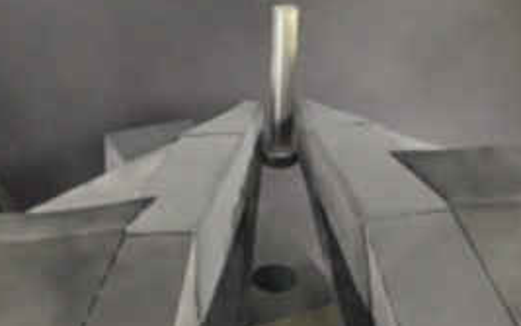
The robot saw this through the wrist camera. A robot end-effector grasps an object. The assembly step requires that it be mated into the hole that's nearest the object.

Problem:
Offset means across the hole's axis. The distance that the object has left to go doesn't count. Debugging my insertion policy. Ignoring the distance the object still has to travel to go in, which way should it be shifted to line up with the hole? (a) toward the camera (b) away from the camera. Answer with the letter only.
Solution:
a

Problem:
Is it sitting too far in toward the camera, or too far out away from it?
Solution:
Too far out away from it

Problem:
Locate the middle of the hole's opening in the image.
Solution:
(274, 278)

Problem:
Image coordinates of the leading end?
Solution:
(279, 161)

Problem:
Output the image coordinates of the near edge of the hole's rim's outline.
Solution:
(274, 292)

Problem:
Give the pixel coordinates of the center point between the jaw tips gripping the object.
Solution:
(277, 115)

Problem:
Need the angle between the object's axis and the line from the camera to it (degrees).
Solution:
63

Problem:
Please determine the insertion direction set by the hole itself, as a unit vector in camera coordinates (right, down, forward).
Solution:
[-0.04, 0.94, 0.34]

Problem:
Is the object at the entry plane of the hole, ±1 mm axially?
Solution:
No

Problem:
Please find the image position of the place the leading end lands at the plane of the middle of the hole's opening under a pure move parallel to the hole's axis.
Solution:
(276, 261)
